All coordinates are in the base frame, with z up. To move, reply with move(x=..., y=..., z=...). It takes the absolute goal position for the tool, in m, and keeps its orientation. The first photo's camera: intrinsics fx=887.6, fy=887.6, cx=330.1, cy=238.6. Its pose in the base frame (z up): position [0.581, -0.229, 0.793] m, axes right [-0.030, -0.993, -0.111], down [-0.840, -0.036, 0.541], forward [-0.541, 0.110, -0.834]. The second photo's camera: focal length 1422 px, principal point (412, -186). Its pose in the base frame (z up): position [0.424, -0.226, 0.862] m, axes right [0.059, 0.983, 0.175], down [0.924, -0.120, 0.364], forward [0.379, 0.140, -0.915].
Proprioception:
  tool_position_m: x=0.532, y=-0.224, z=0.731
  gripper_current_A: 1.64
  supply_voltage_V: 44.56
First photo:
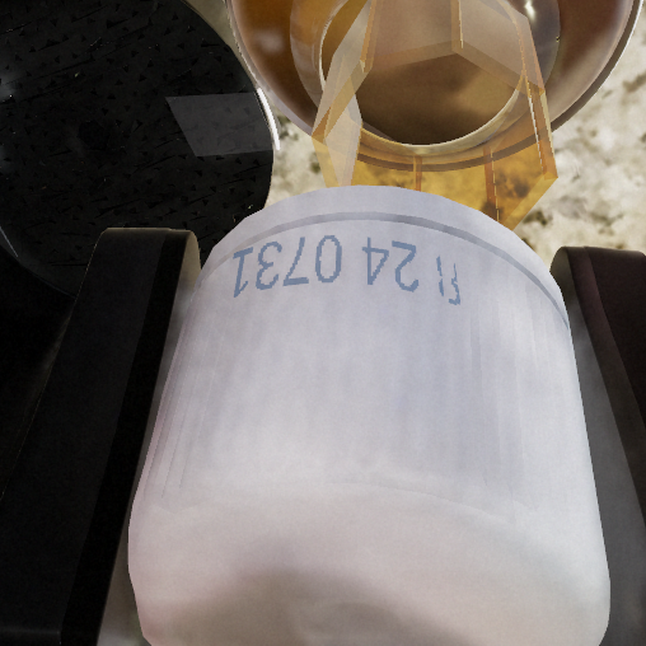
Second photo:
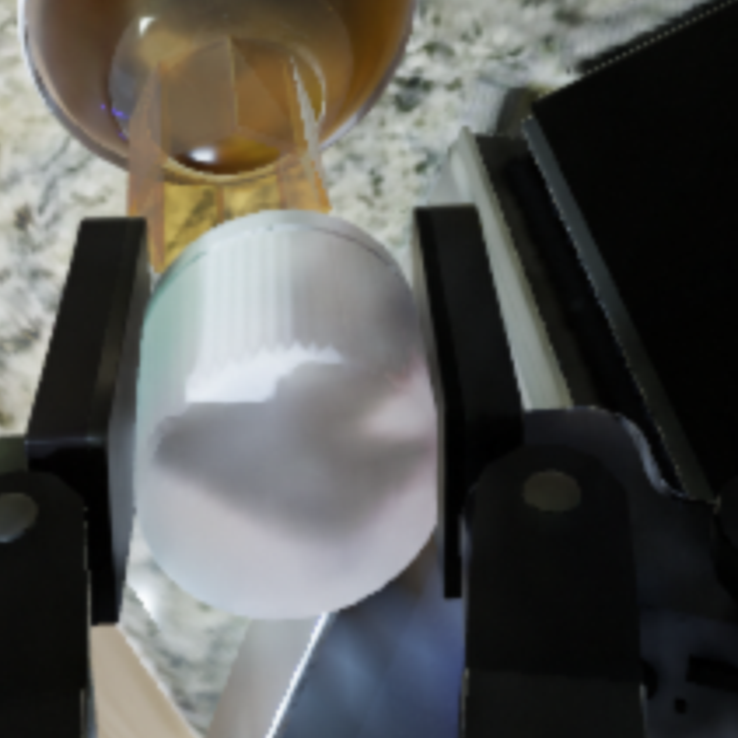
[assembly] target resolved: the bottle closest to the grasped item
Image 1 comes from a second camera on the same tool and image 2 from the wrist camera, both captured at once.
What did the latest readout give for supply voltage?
44.56 V
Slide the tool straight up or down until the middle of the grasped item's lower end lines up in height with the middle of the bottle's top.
move(x=0.532, y=-0.224, z=0.705)
